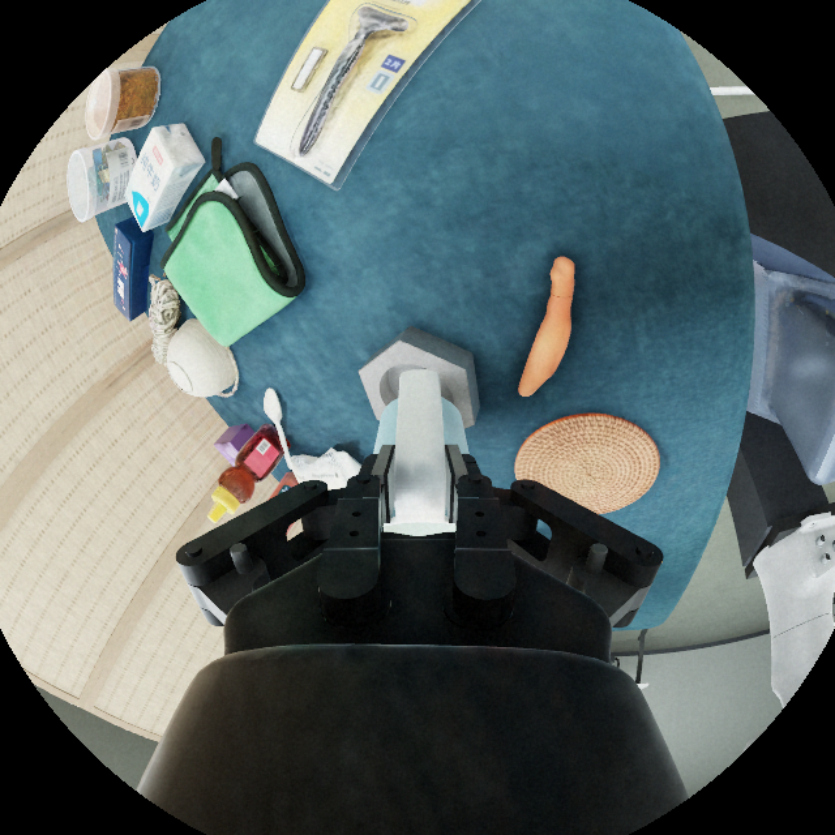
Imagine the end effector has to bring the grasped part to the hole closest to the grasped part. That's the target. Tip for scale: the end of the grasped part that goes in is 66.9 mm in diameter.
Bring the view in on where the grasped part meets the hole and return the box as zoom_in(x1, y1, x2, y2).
zoom_in(300, 340, 550, 590)
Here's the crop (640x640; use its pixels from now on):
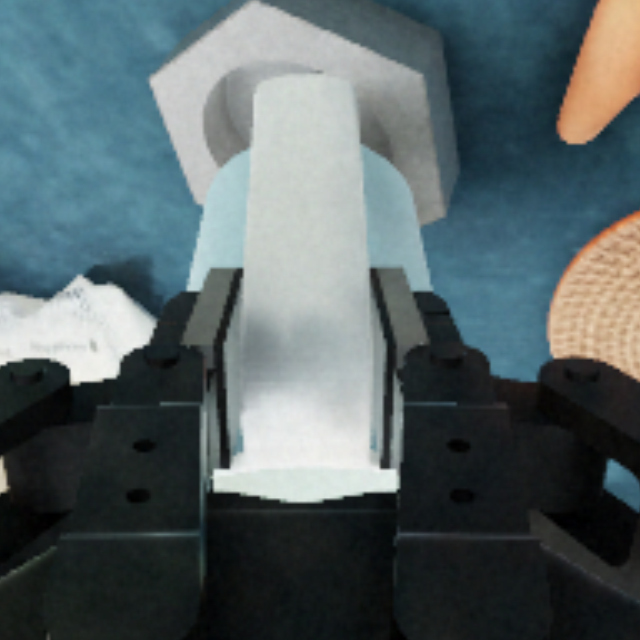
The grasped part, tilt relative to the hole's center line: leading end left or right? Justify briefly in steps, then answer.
Leading end at x=309, y=207
50 mm back along its center line: x=309, y=343
If it were straight, that would be at x=251, y=328
The difference has a component of 58.6 px right
At about 3.66 px/mm, that's 58.6 / 3.66 = 16.0 mm
Its back end leans asin(16.0 / 50) = 19° that way, so its leading end points left
So: left
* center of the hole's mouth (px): x=294, y=147
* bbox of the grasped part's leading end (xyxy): [207, 132, 411, 269]
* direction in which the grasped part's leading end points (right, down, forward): [0.01, -0.73, 0.68]
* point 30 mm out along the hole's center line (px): x=262, y=206
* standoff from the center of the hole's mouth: 25.2 mm
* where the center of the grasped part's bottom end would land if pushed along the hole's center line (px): x=333, y=157
